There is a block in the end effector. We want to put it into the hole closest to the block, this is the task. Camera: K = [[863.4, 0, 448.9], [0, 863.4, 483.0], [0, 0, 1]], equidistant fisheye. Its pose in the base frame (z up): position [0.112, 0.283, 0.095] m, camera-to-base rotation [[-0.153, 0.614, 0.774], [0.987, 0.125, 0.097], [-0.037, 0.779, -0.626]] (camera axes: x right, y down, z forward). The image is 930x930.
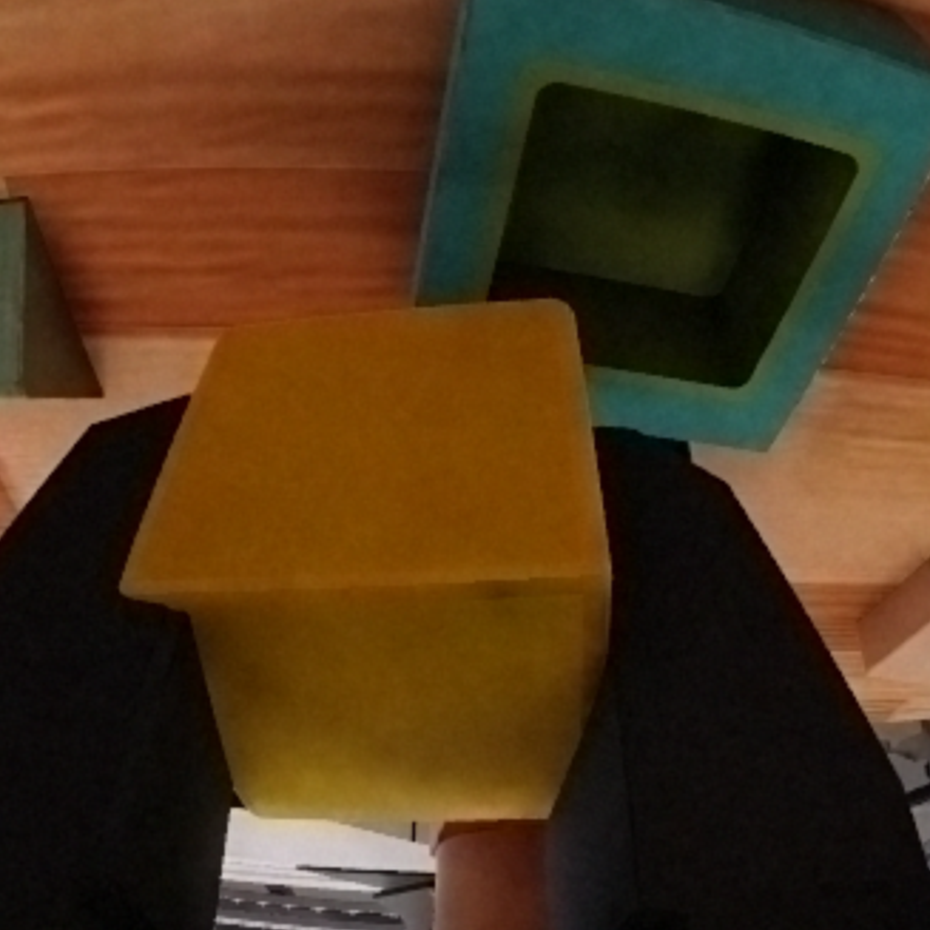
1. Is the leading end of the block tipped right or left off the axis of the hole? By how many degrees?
Left, 1°
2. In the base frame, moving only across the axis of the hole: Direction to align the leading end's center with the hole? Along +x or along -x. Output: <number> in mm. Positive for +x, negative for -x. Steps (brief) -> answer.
Move right ≈ 24.9 mm, along [-0.28, 0.96, 0.00]
Move to the far side ≈ -2.6 mm, along [0.96, 0.28, 0.00]
x: 24.9 × -0.28 + -2.6 × 0.96 = -9.5 mm
Answer: -9.5
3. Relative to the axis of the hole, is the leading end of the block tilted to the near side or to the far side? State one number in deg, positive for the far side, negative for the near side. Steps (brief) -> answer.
If it were straight, the block would be seen about 49° from end-on
It's seen about 40° from end-on
Its rear end leans 49 - 40 = 9° to the near side, so its leading end points to the far side
Answer: 9
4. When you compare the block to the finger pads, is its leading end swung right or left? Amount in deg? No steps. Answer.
Right, 1°
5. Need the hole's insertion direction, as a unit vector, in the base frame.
[0.00, 0.00, -1.00]
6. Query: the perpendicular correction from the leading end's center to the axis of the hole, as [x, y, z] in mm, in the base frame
[-9.4, 23.2, 0.0]
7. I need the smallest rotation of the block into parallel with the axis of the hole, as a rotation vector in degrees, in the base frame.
[-1, 9, 0]
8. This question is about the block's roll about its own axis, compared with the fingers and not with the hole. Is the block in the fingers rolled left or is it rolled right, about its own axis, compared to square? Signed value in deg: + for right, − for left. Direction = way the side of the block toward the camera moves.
-11
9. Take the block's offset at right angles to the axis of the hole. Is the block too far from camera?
Yes
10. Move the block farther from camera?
No
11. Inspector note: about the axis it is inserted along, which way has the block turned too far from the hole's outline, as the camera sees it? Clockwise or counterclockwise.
counterclockwise
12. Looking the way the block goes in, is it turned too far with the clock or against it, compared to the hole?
Against it
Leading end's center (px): [413, 447]
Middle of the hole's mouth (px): [660, 255]
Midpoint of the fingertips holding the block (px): [404, 507]
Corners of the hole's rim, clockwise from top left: [540, 78], [864, 158], [743, 390], [475, 347]
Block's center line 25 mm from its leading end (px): [391, 682]
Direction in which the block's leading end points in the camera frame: [0.03, -0.68, 0.73]
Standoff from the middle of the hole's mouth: 22.7 mm
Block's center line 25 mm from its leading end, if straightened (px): [392, 707]
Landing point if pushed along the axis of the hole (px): [427, 288]
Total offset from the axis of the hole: 25.0 mm
